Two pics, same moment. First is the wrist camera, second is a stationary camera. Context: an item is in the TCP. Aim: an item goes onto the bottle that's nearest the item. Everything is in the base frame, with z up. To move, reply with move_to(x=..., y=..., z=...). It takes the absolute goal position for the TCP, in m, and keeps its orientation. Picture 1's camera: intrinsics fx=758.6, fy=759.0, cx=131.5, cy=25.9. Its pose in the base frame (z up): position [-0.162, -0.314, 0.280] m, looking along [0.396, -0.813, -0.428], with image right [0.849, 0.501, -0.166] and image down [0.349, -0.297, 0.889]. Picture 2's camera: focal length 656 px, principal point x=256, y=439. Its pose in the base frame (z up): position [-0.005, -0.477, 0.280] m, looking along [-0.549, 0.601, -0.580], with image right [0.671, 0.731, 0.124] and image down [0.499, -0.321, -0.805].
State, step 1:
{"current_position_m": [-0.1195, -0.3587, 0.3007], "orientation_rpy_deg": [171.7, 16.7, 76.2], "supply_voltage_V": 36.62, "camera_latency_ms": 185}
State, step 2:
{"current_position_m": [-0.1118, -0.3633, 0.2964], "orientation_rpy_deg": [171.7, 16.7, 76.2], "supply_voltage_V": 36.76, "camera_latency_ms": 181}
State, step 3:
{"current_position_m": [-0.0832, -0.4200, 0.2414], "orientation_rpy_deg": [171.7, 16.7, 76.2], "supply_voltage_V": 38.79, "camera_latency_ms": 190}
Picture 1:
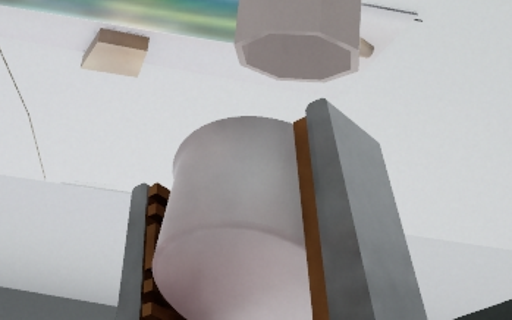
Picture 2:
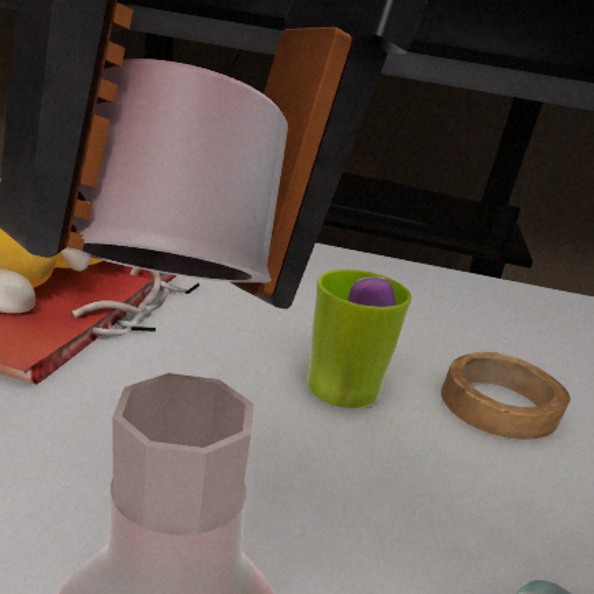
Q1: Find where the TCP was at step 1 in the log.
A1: [-0.1195, -0.3587, 0.3007]

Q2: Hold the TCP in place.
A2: move_to(x=-0.0832, y=-0.4200, z=0.2414)
